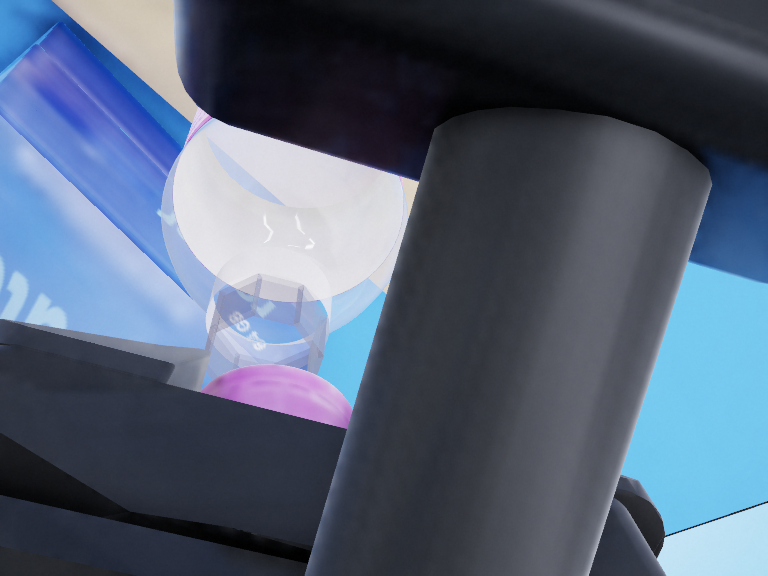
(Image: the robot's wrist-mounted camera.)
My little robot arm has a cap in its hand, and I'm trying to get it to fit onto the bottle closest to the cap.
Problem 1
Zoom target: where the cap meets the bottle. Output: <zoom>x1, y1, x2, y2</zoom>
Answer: <zoom>160, 200, 490, 530</zoom>
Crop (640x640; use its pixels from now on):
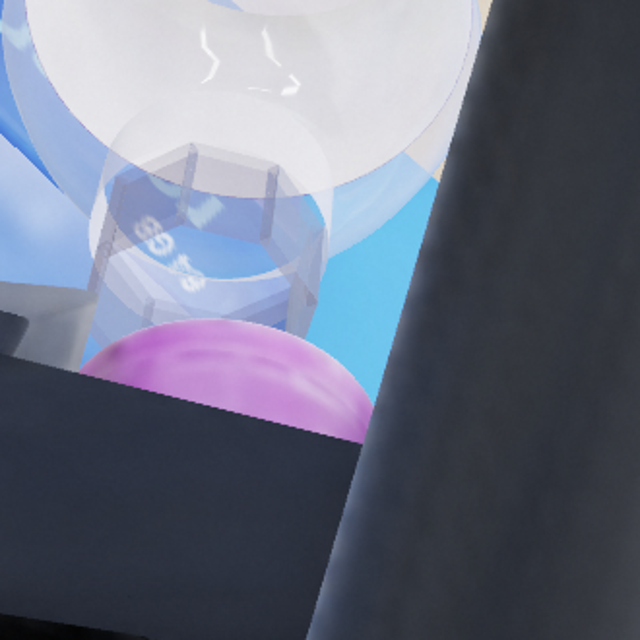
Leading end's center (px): (220, 438)
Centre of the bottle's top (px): (198, 311)
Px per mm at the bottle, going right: 9.8
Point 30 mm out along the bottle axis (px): (163, 521)
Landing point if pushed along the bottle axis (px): (239, 300)
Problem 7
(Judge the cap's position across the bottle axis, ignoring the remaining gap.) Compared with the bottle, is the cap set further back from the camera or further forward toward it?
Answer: Further forward
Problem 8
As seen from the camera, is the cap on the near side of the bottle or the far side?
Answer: near
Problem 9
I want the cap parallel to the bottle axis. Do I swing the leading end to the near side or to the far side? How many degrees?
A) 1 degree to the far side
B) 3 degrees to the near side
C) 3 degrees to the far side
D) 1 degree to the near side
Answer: C
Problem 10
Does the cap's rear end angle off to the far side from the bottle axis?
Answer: Yes
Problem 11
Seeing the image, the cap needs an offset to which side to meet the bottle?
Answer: The left
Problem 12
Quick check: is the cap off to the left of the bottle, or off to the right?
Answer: It's off to the right.
